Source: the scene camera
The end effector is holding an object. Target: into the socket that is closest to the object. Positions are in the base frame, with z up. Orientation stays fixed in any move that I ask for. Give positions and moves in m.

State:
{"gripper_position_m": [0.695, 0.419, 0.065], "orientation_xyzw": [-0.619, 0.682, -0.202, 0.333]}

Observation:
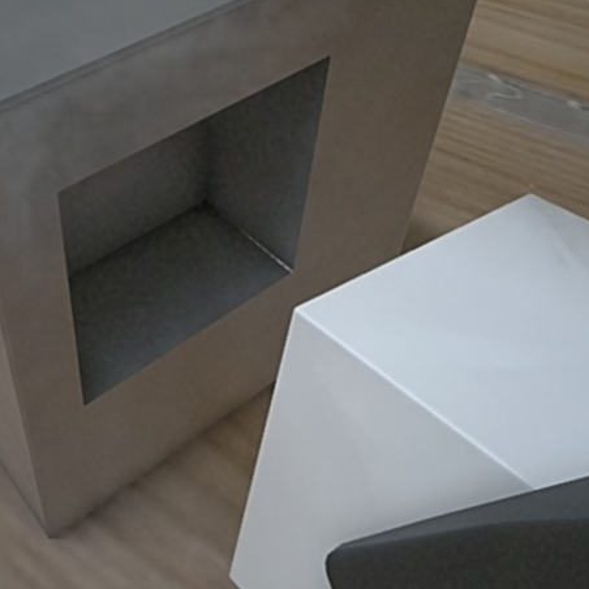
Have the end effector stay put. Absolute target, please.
[0.695, 0.419, 0.065]
